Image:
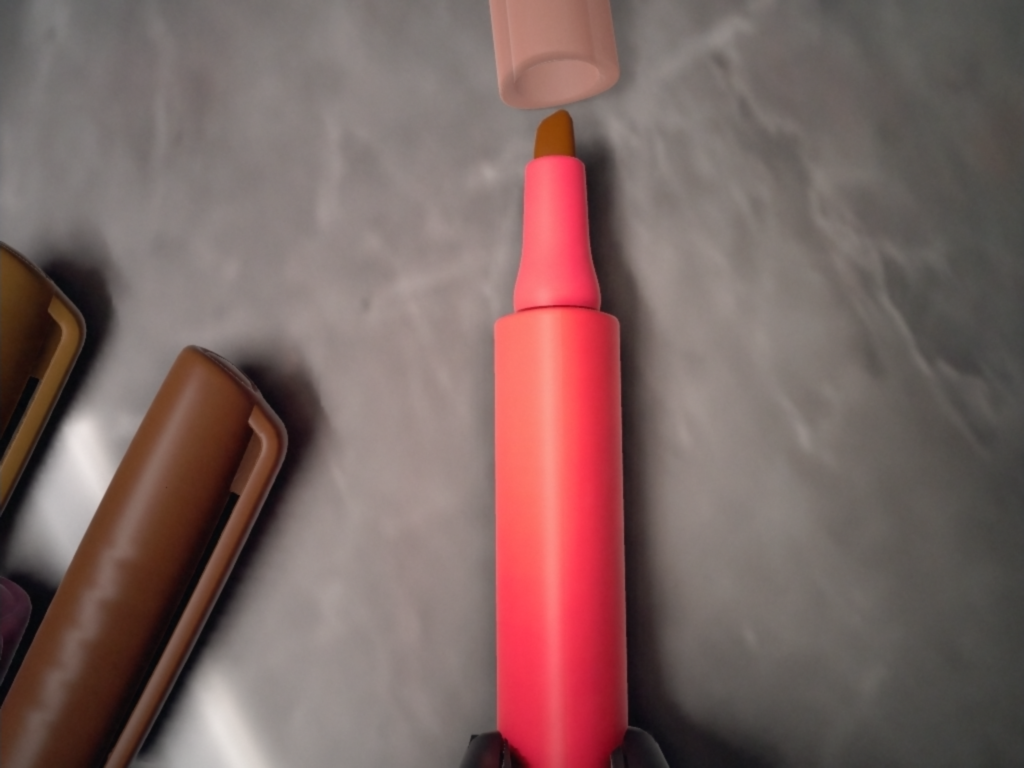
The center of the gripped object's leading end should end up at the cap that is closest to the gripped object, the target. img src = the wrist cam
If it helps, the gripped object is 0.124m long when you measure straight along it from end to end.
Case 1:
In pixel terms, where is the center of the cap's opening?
(556, 82)
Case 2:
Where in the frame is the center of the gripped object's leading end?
(557, 109)
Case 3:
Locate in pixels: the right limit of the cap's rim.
(598, 75)
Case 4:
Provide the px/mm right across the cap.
7.9
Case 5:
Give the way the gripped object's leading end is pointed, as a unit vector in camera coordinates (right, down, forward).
[-0.01, -1.00, 0.09]
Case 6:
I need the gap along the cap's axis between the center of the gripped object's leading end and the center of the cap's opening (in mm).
4.3
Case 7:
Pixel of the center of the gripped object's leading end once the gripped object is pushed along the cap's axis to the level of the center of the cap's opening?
(553, 75)
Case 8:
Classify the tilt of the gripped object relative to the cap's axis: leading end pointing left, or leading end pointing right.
Right
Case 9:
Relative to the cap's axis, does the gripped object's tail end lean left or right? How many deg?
6° left
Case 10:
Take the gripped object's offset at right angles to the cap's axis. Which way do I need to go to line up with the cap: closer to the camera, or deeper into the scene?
Deeper into the scene.
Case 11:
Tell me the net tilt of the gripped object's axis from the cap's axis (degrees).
6
